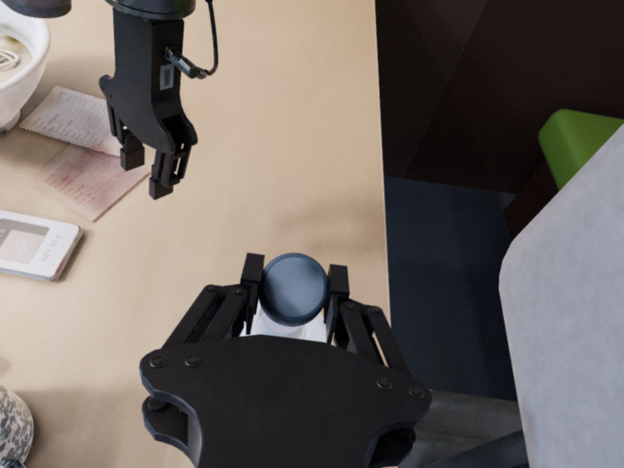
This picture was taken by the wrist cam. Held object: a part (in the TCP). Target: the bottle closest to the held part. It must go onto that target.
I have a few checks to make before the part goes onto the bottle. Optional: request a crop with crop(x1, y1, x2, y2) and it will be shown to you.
crop(210, 220, 340, 350)
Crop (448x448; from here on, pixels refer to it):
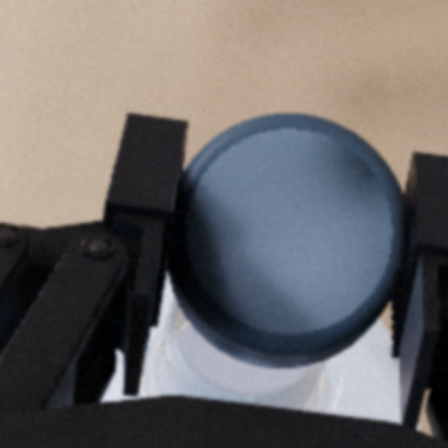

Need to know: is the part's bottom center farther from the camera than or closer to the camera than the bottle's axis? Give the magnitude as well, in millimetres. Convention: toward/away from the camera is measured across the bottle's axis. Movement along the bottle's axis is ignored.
3.3 mm closer

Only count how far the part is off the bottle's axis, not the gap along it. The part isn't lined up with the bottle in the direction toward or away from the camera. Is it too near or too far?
Too near

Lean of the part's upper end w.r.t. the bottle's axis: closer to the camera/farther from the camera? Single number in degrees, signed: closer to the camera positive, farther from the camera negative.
19

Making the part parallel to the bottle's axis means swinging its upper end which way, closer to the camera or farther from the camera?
farther

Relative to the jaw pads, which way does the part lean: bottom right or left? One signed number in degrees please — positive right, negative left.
0

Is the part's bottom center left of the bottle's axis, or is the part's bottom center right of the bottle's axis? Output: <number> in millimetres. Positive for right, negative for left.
2.0

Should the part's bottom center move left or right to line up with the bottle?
left
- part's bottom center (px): (282, 251)
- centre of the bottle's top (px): (250, 321)
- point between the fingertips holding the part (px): (291, 196)
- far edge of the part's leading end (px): (309, 142)
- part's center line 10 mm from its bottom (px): (286, 239)
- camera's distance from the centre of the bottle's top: 23.7 cm
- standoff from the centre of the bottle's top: 30.7 mm
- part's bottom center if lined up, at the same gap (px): (273, 226)
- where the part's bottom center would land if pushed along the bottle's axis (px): (258, 344)
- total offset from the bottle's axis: 3.9 mm
